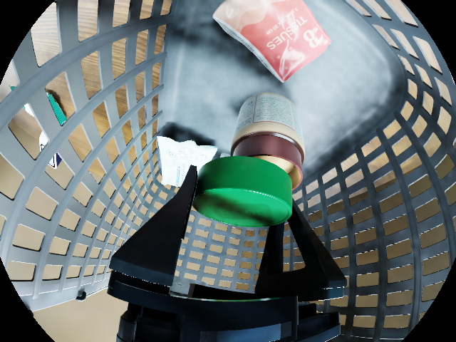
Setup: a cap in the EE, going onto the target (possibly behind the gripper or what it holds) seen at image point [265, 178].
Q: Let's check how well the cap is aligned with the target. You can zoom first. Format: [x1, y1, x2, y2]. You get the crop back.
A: [80, 60, 310, 290]
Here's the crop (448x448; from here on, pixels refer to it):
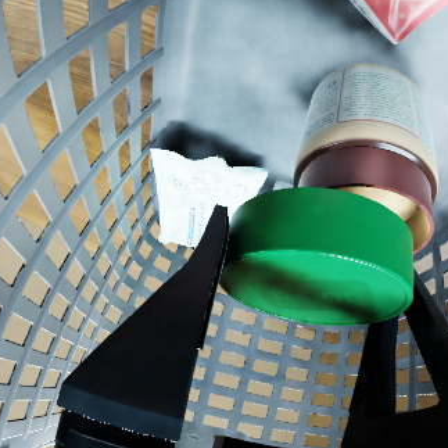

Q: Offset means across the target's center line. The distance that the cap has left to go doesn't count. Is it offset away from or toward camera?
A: Toward

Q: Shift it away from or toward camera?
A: Away

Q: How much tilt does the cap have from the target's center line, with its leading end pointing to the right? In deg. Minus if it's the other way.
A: -2
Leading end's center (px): (319, 246)
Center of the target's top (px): (362, 230)
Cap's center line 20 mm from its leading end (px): (313, 297)
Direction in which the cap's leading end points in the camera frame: [0.15, -0.82, 0.55]
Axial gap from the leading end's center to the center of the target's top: 14.7 mm
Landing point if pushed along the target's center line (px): (324, 213)
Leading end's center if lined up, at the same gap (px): (359, 262)
